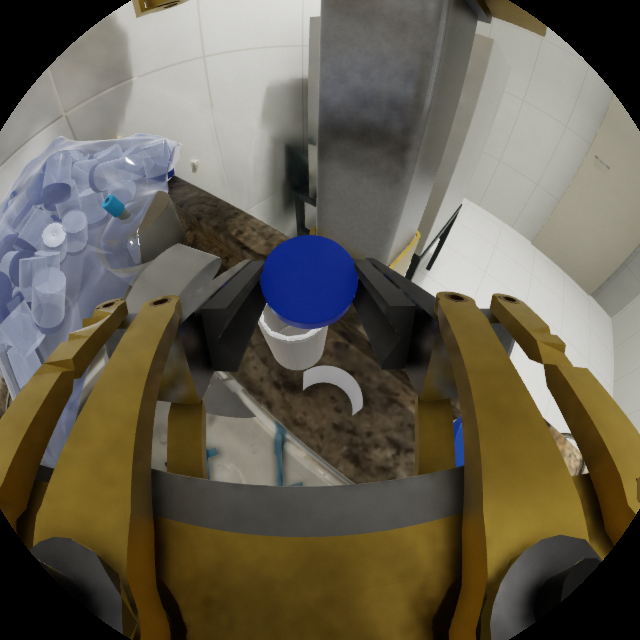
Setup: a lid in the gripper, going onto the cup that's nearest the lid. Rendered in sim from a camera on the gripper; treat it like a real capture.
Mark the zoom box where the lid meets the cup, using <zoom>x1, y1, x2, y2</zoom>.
<zoom>200, 200, 360, 360</zoom>
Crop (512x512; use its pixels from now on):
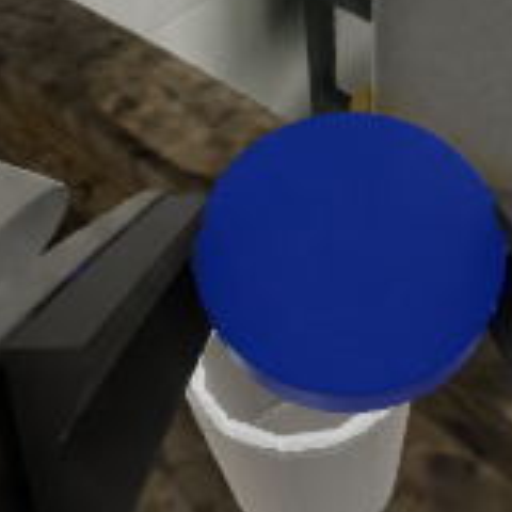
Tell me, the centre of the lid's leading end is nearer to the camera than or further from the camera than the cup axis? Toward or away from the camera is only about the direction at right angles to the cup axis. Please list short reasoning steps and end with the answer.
Bottom at (350, 269), cup at (296, 343)
Gap along the axis ≈ 22.0 mm
Pushed straight on, it lands at (351, 346)
Its miss has a component of 6.9 px nearer to the camera
Scale that way ≈ 4.74 px/mm
Offset = 6.9 / 4.74 = 1.5 mm
Answer: Nearer
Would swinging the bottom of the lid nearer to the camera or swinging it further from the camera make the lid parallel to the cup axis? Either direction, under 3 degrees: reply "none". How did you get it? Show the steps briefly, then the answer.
If it were straight, the lid would be seen about 38° from end-on
It's seen about 23° from end-on
Its back end leans 38 - 23 = 15° nearer to the camera, so its bottom points further from the camera
Answer: Nearer
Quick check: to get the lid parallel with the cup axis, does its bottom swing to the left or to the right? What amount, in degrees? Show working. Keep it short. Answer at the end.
Bottom at (350, 269)
10 mm back along its center line: (349, 242)
If it were straight, that would be at (349, 227)
The difference has a component of 1.2 px to the left
At about 6.95 px/mm, that's 1.2 / 6.95 = 0.2 mm
Its back end leans asin(0.2 / 10) = 1° that way, so its bottom points to the right
Answer: 1 degree left
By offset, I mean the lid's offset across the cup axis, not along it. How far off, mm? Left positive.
-9.7 mm
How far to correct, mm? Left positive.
9.7 mm
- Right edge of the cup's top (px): (407, 335)
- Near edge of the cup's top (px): (302, 443)
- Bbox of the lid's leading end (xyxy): [204, 143, 496, 413]
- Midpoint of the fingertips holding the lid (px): (349, 248)
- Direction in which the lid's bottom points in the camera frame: [-0.03, 0.26, 0.97]
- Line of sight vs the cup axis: 33 degrees
